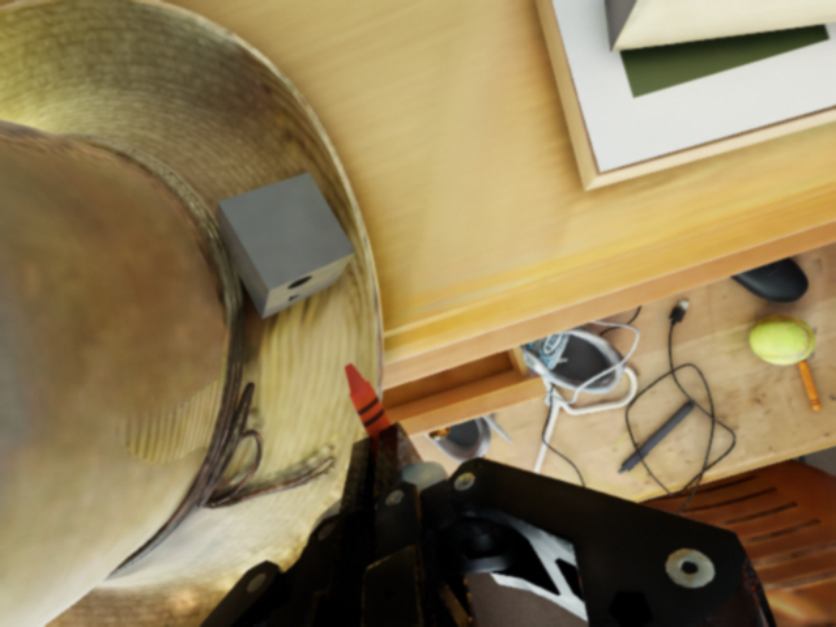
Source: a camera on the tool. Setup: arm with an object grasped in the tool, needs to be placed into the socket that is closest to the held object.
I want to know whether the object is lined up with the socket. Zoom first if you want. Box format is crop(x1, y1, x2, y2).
crop(240, 220, 490, 470)
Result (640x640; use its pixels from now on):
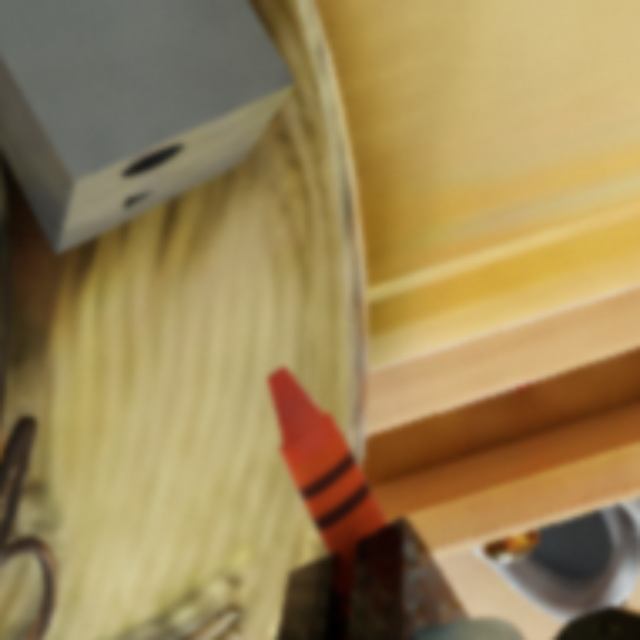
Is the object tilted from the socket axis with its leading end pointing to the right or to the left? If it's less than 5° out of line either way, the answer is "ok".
ok
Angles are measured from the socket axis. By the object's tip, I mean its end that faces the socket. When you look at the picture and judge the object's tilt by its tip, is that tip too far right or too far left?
The tip is too far right.
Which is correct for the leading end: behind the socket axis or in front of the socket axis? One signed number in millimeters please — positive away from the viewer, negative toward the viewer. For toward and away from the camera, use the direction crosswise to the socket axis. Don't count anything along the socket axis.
-0.7
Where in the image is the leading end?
(275,369)
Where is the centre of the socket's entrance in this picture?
(153,160)
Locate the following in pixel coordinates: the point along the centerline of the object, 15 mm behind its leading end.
(322,464)
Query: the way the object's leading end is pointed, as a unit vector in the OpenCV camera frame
[-0.46, -0.88, 0.11]
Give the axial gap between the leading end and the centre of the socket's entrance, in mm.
34.8
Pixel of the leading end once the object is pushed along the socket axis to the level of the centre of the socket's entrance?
(152,159)
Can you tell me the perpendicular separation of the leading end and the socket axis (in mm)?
0.7
